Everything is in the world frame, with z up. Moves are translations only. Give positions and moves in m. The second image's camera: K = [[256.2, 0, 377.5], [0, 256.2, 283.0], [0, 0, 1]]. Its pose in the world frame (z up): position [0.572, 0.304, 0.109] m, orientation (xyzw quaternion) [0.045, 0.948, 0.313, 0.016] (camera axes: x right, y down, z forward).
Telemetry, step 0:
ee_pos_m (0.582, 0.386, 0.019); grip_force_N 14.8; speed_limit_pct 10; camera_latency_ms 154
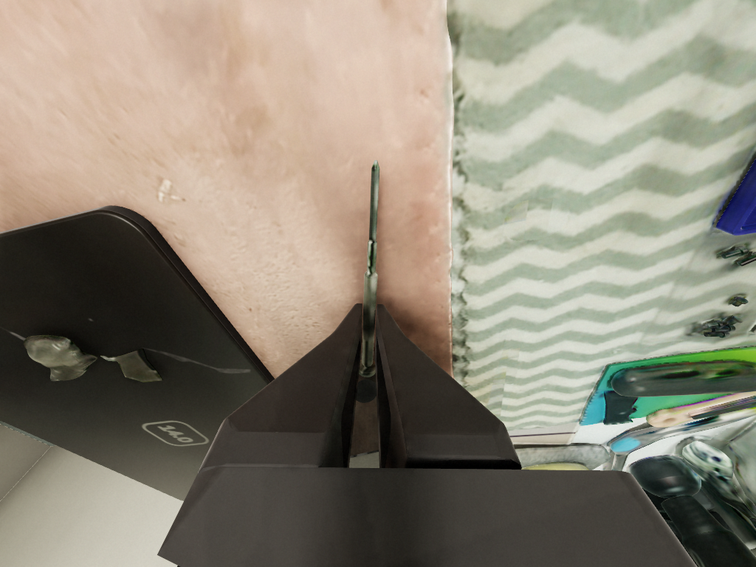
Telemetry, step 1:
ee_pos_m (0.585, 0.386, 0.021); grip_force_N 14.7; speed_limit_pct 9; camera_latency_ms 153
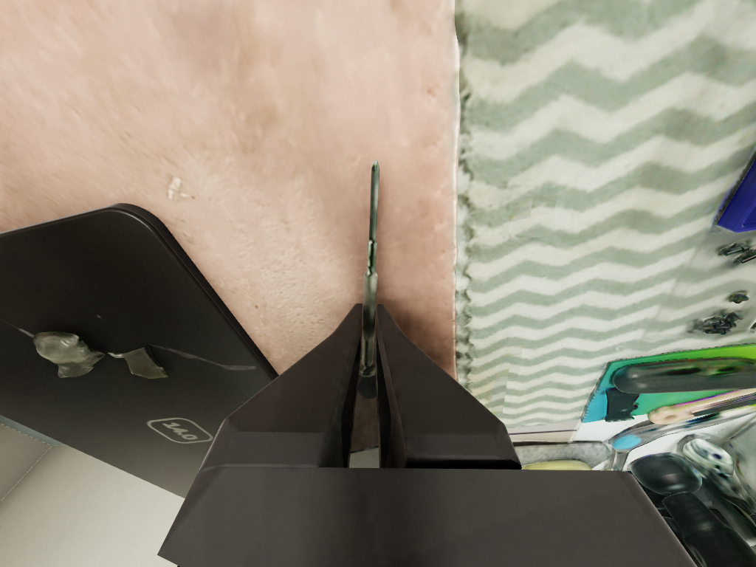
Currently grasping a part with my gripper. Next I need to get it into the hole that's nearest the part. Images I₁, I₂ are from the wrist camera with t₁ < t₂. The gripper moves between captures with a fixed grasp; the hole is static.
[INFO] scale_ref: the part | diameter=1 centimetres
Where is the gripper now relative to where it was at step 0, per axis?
(0.003, 0.000, 0.002)
